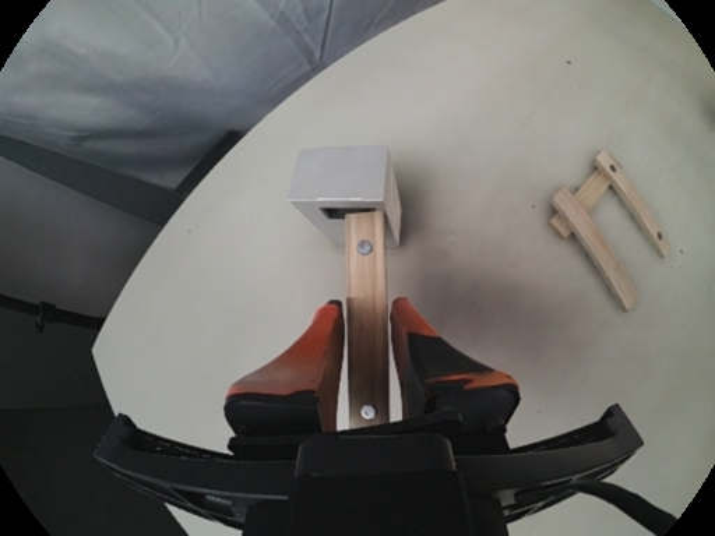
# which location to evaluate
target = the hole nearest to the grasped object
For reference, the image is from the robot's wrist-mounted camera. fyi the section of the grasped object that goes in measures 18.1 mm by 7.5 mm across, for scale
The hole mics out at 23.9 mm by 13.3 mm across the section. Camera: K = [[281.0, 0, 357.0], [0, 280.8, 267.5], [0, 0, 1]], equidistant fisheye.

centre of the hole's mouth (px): (349, 213)
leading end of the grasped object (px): (365, 215)
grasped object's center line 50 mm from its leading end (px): (368, 318)
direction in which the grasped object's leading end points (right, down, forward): [-0.02, -0.98, 0.21]
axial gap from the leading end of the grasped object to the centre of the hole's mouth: 1.3 mm
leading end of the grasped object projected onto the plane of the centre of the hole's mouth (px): (365, 212)

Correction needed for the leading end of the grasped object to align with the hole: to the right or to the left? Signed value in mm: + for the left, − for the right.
7.5

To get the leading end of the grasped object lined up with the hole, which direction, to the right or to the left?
left

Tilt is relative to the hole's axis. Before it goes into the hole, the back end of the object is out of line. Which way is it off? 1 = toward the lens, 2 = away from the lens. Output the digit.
1

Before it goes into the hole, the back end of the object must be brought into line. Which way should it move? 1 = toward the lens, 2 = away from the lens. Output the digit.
2

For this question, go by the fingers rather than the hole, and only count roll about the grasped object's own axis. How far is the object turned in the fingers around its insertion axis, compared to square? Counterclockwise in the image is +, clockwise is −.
10°

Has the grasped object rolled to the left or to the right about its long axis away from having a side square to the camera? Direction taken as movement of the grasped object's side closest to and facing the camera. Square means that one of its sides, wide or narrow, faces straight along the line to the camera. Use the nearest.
left

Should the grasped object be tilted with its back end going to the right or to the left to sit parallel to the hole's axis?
left

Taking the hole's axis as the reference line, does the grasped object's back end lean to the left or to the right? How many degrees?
right, 8°

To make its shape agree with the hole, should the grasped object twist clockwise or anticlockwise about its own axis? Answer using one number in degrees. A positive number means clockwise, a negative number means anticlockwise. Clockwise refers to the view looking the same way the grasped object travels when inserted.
-2

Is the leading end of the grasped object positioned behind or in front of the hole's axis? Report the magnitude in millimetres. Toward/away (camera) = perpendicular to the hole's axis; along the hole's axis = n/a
in front, 4.5 mm

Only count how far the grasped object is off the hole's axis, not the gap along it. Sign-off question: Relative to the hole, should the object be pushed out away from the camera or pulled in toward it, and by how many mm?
Out away from the camera, 4.5 mm
